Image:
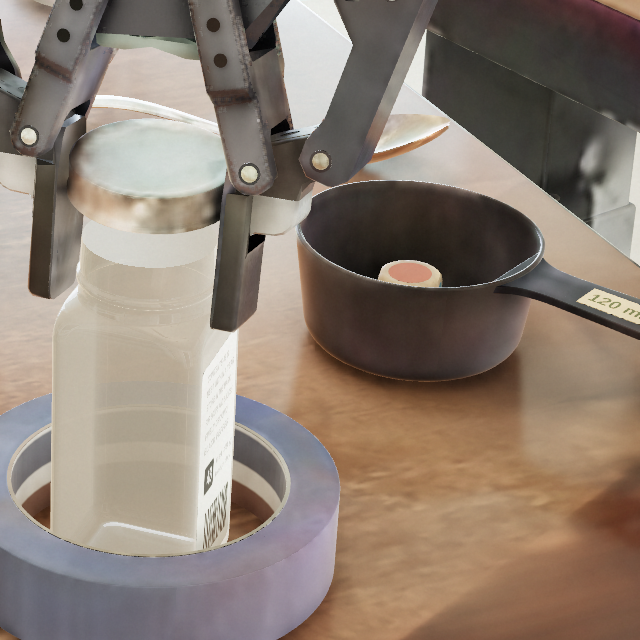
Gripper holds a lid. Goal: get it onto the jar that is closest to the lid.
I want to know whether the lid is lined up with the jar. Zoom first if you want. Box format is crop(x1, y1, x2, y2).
crop(40, 70, 340, 370)
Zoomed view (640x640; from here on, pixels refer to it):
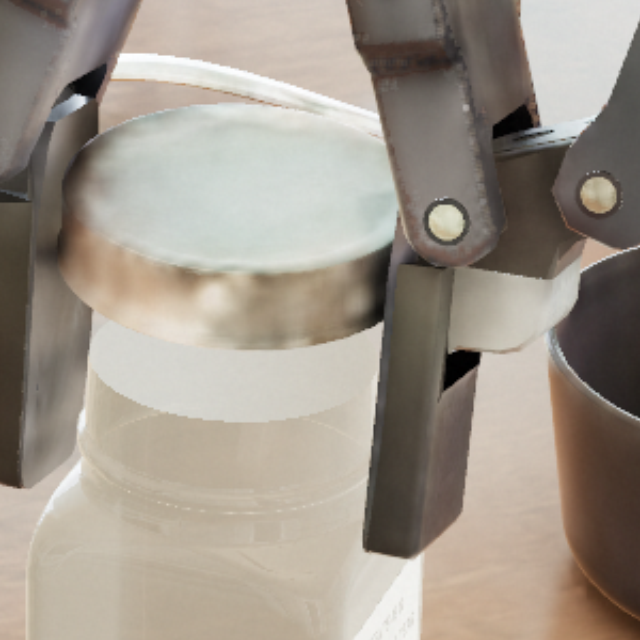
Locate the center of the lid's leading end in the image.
(240,261)
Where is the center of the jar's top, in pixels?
(234,354)
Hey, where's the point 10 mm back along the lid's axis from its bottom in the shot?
(243,189)
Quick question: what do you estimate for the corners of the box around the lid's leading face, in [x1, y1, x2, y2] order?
[56, 174, 423, 353]
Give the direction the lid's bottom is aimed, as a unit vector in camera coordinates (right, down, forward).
[-0.07, 0.84, 0.53]
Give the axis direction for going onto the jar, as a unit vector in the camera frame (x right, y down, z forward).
[-0.06, 0.88, 0.48]
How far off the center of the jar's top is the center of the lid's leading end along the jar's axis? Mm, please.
15.6 mm
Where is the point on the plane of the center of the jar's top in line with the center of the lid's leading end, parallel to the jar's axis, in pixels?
(237,373)
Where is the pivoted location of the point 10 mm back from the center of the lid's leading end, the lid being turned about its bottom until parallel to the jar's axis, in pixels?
(242,187)
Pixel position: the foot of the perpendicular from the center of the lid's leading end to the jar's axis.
(237,242)
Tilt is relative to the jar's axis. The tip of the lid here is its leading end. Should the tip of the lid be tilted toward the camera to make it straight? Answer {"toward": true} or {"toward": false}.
{"toward": true}
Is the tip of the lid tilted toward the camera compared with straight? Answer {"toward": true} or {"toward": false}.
{"toward": false}
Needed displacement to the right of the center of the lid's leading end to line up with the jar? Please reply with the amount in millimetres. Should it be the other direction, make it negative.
-0.5
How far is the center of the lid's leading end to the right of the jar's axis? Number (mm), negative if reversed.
+0.5
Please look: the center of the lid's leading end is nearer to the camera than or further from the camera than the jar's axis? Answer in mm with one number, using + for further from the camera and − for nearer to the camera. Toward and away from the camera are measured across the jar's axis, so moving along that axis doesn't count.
-5.4
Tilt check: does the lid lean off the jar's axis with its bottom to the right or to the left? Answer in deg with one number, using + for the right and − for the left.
-1
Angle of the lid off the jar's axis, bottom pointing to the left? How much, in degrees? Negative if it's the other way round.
+1
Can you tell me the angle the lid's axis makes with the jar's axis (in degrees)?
4
